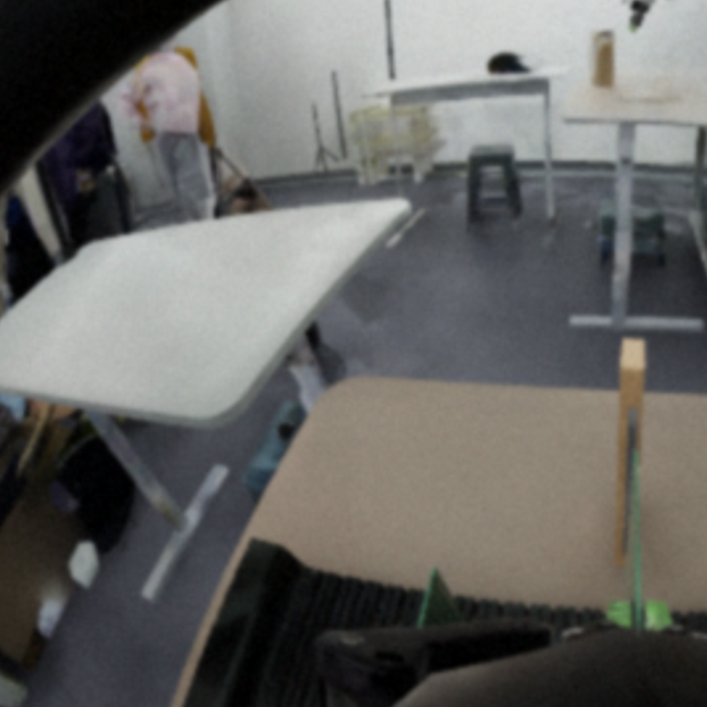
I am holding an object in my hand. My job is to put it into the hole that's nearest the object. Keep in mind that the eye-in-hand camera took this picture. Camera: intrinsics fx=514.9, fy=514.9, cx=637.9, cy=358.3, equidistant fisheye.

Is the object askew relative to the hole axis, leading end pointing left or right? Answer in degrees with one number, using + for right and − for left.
-1

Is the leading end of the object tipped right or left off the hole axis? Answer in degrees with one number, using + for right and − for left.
-1

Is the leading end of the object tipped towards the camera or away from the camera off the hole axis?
away

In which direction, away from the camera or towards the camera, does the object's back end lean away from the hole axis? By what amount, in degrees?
towards, 4 degrees

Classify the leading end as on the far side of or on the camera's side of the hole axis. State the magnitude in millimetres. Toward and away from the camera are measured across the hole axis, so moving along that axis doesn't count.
far side, 2.0 mm
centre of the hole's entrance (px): [629, 489]

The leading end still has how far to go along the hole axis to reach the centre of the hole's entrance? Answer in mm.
Unclear at this size: roughly 13 to 43 mm. A closer look would settle it.
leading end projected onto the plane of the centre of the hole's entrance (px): [631, 492]
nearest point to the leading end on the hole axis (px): [629, 514]
